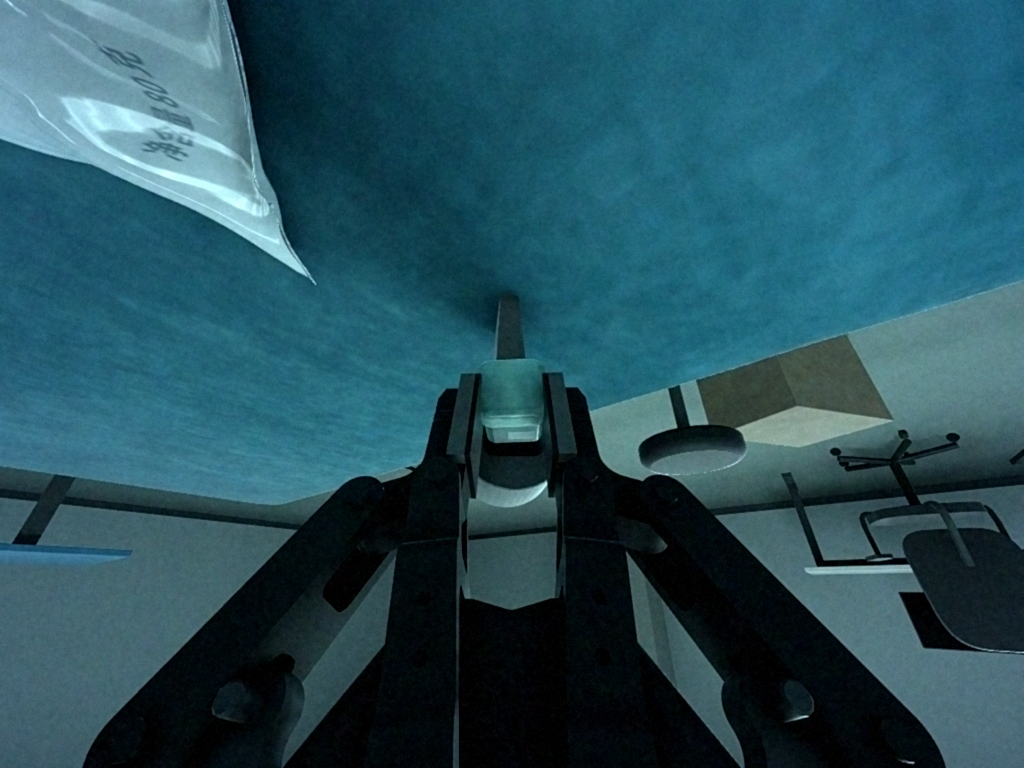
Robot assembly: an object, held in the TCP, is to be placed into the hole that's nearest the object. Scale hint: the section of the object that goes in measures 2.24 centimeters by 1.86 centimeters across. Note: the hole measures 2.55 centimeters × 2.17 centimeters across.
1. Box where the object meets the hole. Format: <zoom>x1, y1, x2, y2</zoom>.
<zoom>440, 360, 570, 490</zoom>
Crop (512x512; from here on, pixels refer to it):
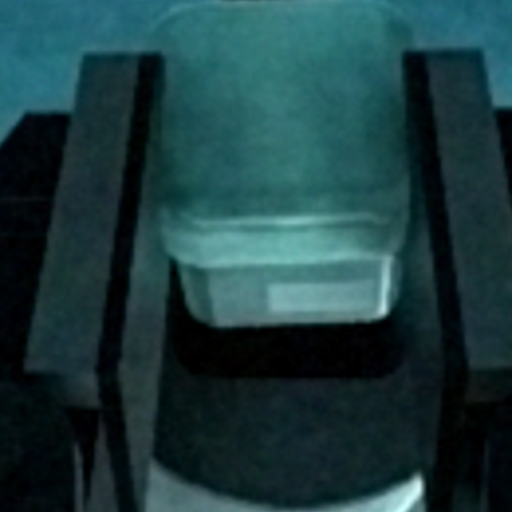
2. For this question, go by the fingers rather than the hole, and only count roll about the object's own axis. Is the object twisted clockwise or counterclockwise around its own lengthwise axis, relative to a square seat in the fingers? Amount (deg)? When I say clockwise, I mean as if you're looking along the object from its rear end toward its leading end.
1.7 deg counterclockwise
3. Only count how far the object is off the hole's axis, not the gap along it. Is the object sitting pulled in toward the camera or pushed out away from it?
Pushed out away from the camera, 2.3 mm.
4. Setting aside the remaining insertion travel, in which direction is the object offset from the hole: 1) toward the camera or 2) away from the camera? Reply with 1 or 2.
2
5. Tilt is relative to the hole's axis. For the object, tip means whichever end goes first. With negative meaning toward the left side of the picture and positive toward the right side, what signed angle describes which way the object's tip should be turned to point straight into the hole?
-8.2°
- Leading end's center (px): (290, 245)
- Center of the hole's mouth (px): (289, 282)
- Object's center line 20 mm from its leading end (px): (284, 161)
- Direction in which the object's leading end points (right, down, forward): [0.03, 0.50, 0.87]
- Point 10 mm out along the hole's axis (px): (300, 246)
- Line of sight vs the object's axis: 23.8 deg
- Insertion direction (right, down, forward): [-0.12, 0.49, 0.87]
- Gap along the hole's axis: 4.4 mm
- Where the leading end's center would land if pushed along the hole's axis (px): (285, 261)
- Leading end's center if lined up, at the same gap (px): (294, 266)
